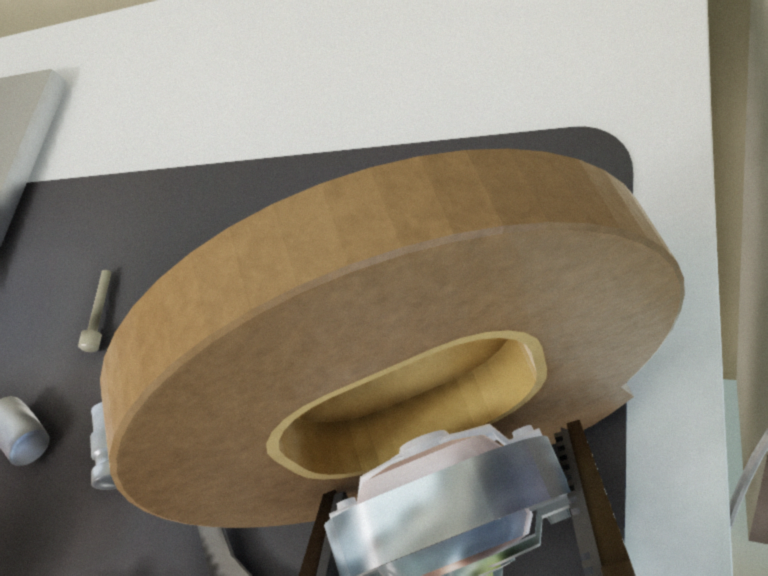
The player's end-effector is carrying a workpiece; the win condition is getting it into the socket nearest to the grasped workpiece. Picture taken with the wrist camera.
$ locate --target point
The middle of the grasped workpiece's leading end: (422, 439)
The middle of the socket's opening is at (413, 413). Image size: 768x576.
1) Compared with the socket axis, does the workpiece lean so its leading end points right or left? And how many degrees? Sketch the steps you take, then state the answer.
Leading end at (422, 439)
30 mm back along its center line: (465, 552)
If it were straight, that would be at (462, 551)
The difference has a component of 2.3 px right
At about 4.05 px/mm, that's 2.3 / 4.05 = 0.6 mm
Its tail end leans asin(0.6 / 30) = 1° that way, so its leading end points left
Final answer: 1 deg left
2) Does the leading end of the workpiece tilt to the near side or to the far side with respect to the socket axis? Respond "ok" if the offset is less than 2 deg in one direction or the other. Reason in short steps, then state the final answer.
If it were straight, the workpiece would be seen about 71° from end-on
It's seen about 81° from end-on
Its tail end leans 81 - 71 = 10° to the far side, so its leading end points to the near side
Final answer: Near side
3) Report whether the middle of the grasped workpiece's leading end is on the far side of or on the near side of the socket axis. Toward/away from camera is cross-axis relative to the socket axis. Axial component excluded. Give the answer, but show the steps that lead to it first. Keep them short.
Leading end at (422, 439), socket at (413, 413)
Gap along the axis ≈ 1.6 mm
Pushed straight in, it lands at (420, 434)
Its miss has a component of 21.7 px to the far side
Scale that way ≈ 1.39 px/mm
Offset = 21.7 / 1.39 = 15.6 mm
Final answer: Far side
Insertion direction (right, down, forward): [-0.30, -0.80, 0.52]
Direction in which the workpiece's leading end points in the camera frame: [-0.34, -0.87, 0.36]
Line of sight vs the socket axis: 69 deg
